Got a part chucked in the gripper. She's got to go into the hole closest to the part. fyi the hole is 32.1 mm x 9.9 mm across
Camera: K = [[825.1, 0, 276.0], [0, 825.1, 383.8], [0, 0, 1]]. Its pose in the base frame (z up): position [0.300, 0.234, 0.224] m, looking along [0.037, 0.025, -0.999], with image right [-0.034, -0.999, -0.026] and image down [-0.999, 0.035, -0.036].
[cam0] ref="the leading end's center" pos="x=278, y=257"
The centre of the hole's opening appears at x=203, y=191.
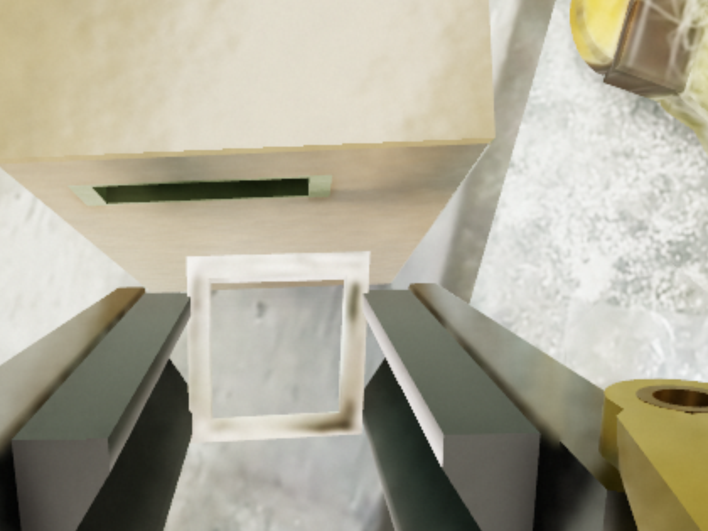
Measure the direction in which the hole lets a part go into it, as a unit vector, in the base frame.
[1.00, 0.00, 0.00]

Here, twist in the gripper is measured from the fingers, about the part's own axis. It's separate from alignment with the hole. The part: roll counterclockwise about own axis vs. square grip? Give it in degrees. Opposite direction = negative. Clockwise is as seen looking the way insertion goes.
-1

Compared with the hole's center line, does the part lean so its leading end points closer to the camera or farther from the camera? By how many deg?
closer, 2 deg

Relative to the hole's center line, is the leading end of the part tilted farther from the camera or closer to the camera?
closer

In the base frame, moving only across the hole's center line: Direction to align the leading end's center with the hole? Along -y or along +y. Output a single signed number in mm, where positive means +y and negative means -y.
+11

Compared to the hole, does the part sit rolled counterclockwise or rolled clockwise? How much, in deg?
clockwise, 2 deg

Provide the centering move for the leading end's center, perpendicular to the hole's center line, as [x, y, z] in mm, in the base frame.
[0.0, 10.9, 3.2]

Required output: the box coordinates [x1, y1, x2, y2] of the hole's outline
[91, 177, 309, 203]

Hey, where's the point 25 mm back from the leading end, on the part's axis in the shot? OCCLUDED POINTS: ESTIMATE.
x=282, y=417

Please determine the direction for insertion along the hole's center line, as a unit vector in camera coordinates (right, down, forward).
[-0.03, -1.00, 0.04]

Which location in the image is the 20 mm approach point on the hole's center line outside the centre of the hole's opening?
x=207, y=321

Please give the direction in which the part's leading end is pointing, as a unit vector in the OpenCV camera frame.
[-0.03, -1.00, 0.00]

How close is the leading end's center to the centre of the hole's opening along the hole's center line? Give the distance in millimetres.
10 mm

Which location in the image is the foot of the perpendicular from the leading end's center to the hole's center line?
x=205, y=256

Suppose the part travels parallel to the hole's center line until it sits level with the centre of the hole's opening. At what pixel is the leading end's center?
x=275, y=193

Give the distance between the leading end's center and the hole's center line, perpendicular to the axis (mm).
11 mm
